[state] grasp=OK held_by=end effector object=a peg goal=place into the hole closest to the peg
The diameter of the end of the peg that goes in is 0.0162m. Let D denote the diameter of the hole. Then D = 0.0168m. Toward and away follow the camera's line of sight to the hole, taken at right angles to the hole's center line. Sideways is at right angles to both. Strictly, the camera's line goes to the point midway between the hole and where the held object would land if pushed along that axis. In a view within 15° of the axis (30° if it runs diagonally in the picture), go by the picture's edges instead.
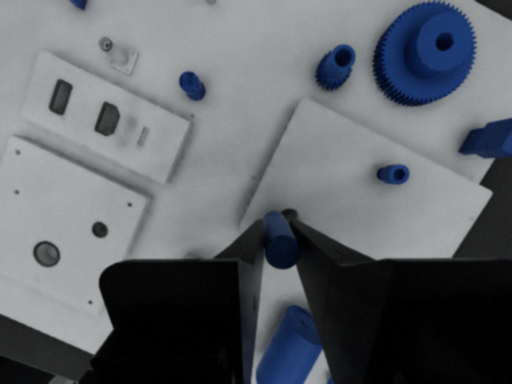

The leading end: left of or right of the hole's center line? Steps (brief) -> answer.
Leading end at (273, 221), hole at (289, 220)
Gap along the axis ≈ 1.9 mm
Pushed straight in, it lands at (273, 220)
Its miss has a component of 14.6 px left
Scale that way ≈ 1.38 px/mm
Offset = 14.6 / 1.38 = 10.6 mm
Answer: Left

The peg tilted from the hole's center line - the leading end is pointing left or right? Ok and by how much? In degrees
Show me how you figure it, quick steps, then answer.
Leading end at (273, 221)
50 mm back along its center line: (284, 252)
If it were straight, that would be at (282, 252)
The difference has a component of 1.5 px right
At about 2.25 px/mm, that's 1.5 / 2.25 = 0.7 mm
Its rear end leans asin(0.7 / 50) = 1° that way, so its leading end points left
Answer: Left, 1°

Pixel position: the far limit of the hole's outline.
(293, 230)

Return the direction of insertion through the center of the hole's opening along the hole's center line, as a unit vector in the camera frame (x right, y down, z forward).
[0.02, -0.11, 0.99]

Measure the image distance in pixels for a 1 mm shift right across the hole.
1.4

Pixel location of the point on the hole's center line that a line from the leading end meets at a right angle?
(289, 220)
